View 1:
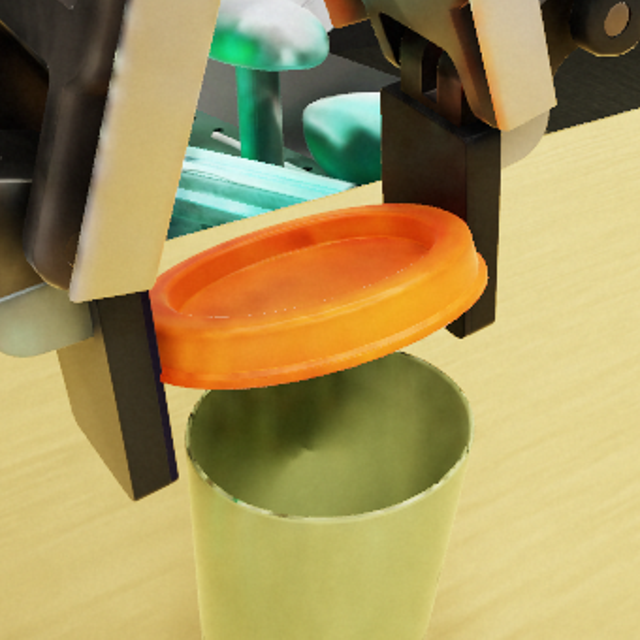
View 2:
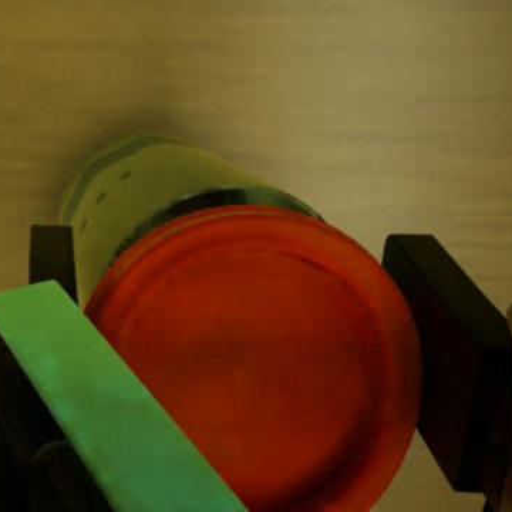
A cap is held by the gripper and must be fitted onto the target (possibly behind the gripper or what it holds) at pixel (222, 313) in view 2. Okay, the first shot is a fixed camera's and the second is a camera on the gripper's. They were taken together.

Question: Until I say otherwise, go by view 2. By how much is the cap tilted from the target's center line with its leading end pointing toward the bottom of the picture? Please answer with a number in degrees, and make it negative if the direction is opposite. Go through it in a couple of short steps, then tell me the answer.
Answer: Leading end at (241, 379)
10 mm back along its center line: (258, 392)
If it were straight, that would be at (262, 411)
The difference has a component of 17.6 px toward the top of the picture
At about 6.49 px/mm, that's 17.6 / 6.49 = 2.7 mm
Its back end leans asin(2.7 / 10) = 16° that way, so its leading end points toward the bottom of the picture
Answer: 16

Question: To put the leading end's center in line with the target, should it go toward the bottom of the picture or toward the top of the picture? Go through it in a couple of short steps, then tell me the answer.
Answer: Leading end at (241, 379), target at (222, 313)
Gap along the axis ≈ 21.5 mm
Pushed straight on, it lands at (204, 321)
Its miss has a component of 7.1 px toward the bottom of the picture
Scale that way ≈ 5.48 px/mm
Offset = 7.1 / 5.48 = 1.3 mm
Answer: Up

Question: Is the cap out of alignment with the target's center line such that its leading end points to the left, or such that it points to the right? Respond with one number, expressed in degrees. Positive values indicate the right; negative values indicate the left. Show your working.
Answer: Leading end at (241, 379)
10 mm back along its center line: (258, 392)
If it were straight, that would be at (262, 411)
The difference has a component of 4.8 px to the left
At about 7.01 px/mm, that's 4.8 / 7.01 = 0.7 mm
Its back end leans asin(0.7 / 10) = 4° that way, so its leading end points to the right
Answer: 4
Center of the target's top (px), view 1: (331, 420)
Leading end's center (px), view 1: (316, 307)
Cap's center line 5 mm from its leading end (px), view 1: (308, 275)
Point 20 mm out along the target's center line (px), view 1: (329, 306)
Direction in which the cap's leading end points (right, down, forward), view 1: [0.20, 0.95, 0.24]
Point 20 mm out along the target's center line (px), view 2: (259, 365)
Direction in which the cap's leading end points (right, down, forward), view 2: [0.00, 0.01, 1.00]
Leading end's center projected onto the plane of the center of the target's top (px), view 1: (319, 431)

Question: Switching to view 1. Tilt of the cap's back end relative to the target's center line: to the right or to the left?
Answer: Left

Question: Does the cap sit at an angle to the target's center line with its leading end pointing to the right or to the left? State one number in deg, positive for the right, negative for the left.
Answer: 12

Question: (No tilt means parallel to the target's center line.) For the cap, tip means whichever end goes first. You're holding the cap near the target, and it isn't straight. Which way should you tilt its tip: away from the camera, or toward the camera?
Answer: away

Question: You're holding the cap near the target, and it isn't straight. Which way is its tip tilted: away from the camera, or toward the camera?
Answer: toward
